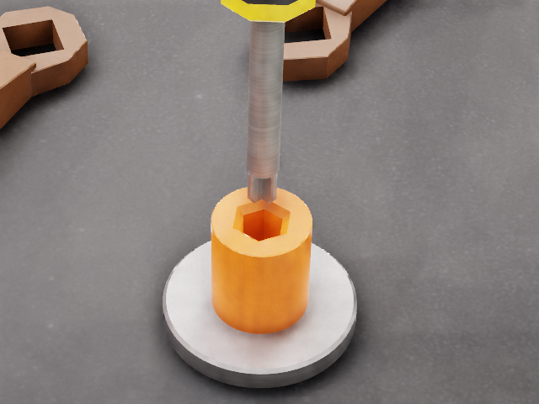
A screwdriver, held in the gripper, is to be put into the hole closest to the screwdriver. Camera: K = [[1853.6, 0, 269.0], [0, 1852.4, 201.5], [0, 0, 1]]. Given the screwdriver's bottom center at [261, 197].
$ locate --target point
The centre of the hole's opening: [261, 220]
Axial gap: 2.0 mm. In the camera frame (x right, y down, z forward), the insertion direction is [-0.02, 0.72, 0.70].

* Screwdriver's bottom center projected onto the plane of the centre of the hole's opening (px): [261, 202]
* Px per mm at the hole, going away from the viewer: 2.6
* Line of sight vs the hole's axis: 45.2°
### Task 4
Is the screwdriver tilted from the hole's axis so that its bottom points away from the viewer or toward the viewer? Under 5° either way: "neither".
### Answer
Toward
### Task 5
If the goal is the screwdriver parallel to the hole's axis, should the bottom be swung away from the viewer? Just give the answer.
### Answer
Yes
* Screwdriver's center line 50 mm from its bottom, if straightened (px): [265, 58]
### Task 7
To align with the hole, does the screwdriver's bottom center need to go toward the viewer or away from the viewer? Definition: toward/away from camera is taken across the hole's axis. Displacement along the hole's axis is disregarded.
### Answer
Toward
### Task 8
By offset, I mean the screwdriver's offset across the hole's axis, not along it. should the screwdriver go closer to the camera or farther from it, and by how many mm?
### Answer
closer to the camera, 7 mm
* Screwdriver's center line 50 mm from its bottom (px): [266, 45]
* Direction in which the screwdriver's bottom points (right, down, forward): [-0.03, 0.79, 0.61]
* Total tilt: 6.4°
